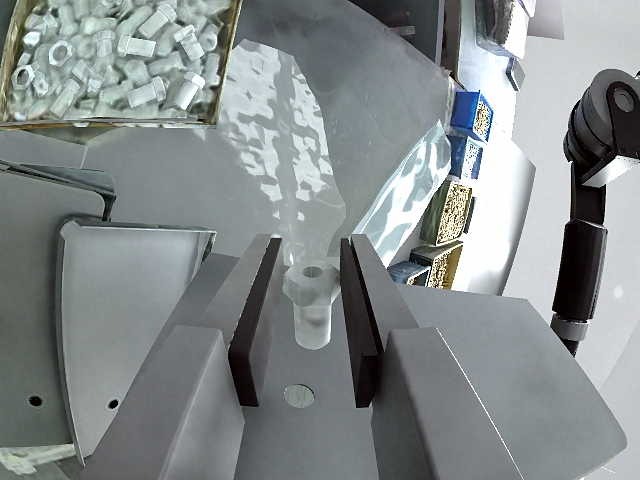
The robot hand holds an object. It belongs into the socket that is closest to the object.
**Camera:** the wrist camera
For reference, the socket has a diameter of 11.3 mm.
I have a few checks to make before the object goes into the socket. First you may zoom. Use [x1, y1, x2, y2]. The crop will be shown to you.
[200, 240, 440, 480]
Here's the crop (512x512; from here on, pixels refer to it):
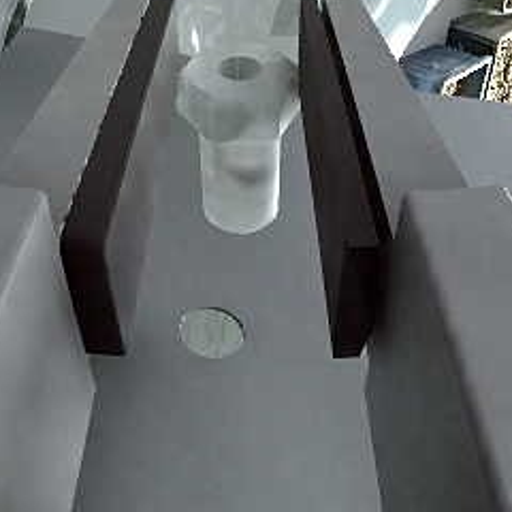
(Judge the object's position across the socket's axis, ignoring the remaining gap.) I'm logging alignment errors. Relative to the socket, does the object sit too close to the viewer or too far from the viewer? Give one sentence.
It sits too far from the viewer.
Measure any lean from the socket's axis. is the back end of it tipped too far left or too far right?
left
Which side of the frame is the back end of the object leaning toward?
Left
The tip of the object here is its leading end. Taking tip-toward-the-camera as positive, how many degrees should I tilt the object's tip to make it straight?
1.9 degrees
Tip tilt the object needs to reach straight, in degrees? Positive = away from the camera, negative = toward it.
-1.9°
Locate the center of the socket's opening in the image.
[211, 332]
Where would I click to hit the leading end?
[240, 209]
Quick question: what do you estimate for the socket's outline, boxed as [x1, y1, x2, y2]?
[179, 306, 244, 358]
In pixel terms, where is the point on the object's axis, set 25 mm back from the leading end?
[239, 68]
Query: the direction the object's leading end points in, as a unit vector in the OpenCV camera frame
[-0.01, 0.90, 0.44]
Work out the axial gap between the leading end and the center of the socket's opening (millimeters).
28 mm
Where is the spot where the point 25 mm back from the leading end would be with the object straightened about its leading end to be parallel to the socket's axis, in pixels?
[274, 70]
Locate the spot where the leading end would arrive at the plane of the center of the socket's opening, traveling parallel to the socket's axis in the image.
[213, 316]
